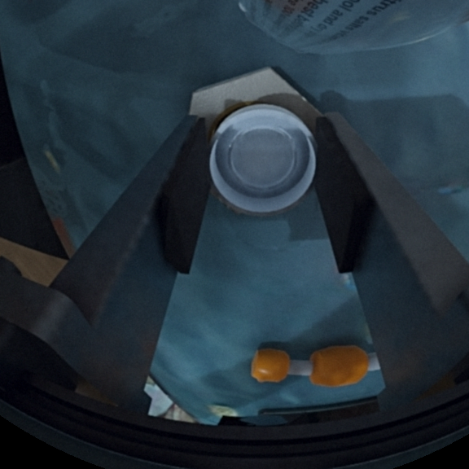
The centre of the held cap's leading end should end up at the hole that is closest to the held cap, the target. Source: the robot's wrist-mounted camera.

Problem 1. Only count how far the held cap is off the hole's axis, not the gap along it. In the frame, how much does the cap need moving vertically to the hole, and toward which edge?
5.8 mm, toward the bottom edge

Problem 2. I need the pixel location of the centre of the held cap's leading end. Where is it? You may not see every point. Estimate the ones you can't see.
[262, 154]

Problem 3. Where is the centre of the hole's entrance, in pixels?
[253, 146]

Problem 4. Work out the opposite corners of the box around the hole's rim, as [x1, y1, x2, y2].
[210, 104, 295, 185]

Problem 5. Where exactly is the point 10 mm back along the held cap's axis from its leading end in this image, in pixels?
[262, 163]

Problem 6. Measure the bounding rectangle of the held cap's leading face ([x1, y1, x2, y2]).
[211, 103, 313, 200]

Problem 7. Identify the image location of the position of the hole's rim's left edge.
[210, 145]

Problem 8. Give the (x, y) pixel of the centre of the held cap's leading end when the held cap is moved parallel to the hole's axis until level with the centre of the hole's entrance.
[260, 133]
